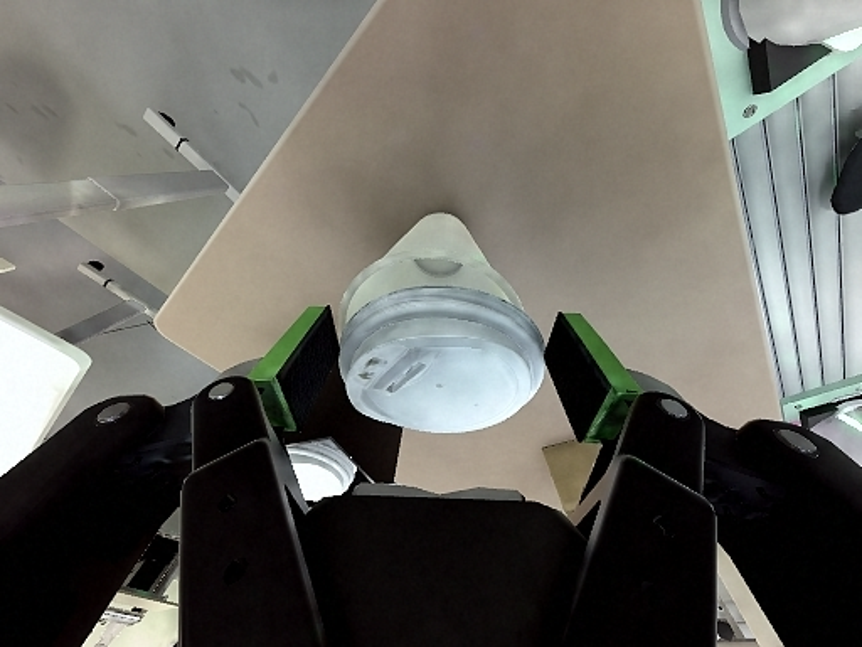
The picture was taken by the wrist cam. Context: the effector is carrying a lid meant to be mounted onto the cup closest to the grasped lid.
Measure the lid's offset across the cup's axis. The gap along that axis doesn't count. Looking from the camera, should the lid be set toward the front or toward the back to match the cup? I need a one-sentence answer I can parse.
It should be set toward the front.

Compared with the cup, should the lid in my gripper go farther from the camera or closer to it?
It should go closer to the camera.

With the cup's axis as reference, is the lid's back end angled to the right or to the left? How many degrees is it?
Right, 1°

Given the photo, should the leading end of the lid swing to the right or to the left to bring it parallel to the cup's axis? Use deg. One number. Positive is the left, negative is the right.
-1

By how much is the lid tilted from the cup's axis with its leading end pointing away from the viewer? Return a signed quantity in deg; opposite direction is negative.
-10

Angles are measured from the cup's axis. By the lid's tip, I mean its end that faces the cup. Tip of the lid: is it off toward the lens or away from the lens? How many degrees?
Toward the lens, 10°
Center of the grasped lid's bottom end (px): (440, 367)
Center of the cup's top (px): (430, 343)
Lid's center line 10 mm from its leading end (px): (439, 385)
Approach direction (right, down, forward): [0.06, -0.54, 0.84]
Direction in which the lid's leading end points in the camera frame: [0.05, -0.68, 0.73]
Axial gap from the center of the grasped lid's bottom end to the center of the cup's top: 7.6 mm
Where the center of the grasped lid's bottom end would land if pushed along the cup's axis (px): (440, 356)
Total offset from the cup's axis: 9.4 mm
